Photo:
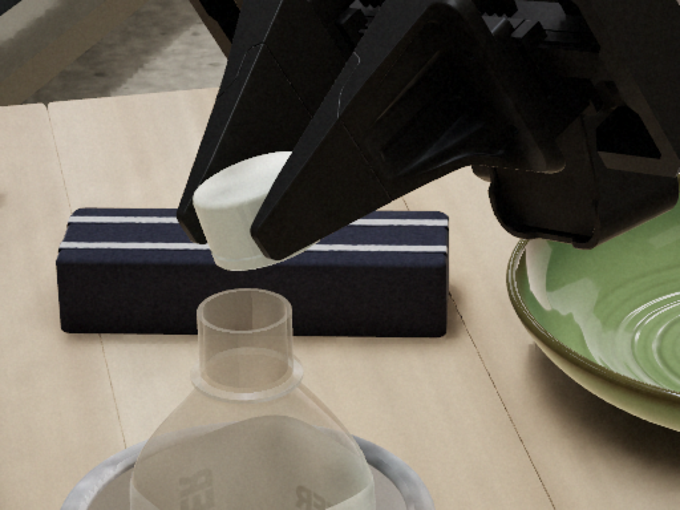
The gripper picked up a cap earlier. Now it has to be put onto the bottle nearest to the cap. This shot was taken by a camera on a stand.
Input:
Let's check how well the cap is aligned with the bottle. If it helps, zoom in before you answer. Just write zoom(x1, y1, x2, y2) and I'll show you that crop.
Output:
zoom(150, 100, 420, 370)
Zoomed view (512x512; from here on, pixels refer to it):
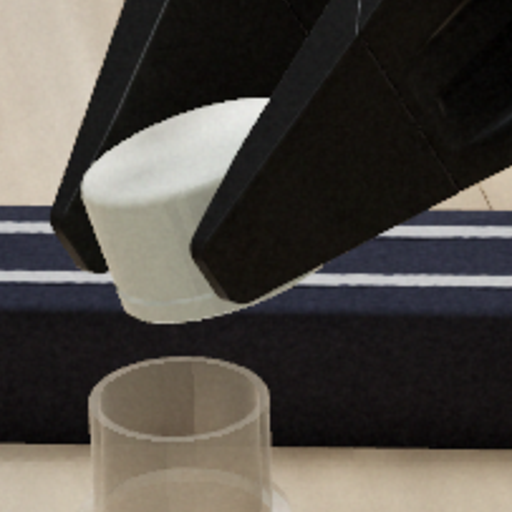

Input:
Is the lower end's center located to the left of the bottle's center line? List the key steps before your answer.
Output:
Lower end at (235, 268), bottle at (178, 398)
Gap along the axis ≈ 16.0 mm
Pushed straight on, it lands at (238, 371)
Its miss has a component of 60.5 px to the right
Scale that way ≈ 7.23 px/mm
Offset = 60.5 / 7.23 = 8.4 mm
Answer: no

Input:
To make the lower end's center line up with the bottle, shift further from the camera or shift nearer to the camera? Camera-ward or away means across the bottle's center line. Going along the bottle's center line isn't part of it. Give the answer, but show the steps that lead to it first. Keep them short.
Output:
Lower end at (235, 268), bottle at (178, 398)
Gap along the axis ≈ 16.0 mm
Pushed straight on, it lands at (238, 371)
Its miss has a component of 24.4 px further from the camera
Scale that way ≈ 3.36 px/mm
Offset = 24.4 / 3.36 = 7.3 mm
Answer: nearer

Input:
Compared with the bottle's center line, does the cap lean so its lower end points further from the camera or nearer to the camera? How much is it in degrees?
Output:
nearer, 6 degrees
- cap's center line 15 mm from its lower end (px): (199, 172)
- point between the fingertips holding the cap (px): (128, 258)
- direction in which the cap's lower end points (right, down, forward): [0.32, 0.88, 0.35]
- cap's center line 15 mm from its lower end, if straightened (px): (231, 170)
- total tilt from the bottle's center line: 18 degrees
